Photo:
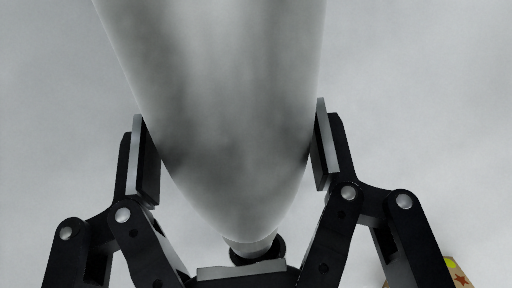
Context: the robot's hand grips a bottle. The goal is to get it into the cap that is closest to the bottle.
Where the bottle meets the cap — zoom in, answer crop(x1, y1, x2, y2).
crop(120, 18, 390, 288)
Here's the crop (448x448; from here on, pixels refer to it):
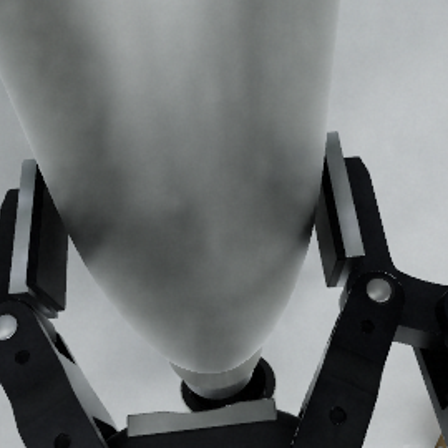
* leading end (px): (217,362)
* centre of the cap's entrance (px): (227,380)
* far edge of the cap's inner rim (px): (224,352)
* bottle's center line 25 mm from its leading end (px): (213,335)
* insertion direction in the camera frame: [0.09, 0.87, 0.49]
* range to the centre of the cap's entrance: 24.9 cm
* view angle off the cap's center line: 43°
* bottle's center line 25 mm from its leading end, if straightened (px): (211,318)
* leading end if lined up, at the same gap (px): (226,365)
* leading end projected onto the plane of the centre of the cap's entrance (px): (219,377)
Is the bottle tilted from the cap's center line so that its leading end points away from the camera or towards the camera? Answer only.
away
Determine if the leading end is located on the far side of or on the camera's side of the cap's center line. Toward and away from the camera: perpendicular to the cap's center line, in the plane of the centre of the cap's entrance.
far side
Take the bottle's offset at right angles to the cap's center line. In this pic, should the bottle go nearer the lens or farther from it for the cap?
Nearer
